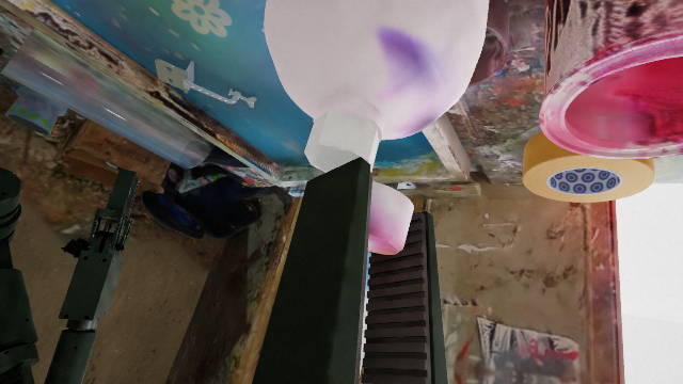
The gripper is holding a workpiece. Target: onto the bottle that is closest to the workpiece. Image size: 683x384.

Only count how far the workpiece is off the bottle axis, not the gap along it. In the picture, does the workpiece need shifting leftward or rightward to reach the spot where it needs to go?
It needs shifting leftward.

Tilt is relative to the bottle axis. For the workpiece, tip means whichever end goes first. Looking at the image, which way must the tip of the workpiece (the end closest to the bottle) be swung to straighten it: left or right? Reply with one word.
left

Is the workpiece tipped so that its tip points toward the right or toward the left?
Its tip points toward the right.

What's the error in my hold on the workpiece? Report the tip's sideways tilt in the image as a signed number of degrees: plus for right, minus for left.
4.6°

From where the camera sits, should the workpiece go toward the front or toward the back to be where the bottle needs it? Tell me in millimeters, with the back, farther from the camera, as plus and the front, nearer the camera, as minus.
-11.0 mm

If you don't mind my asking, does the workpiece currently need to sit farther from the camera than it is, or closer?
closer
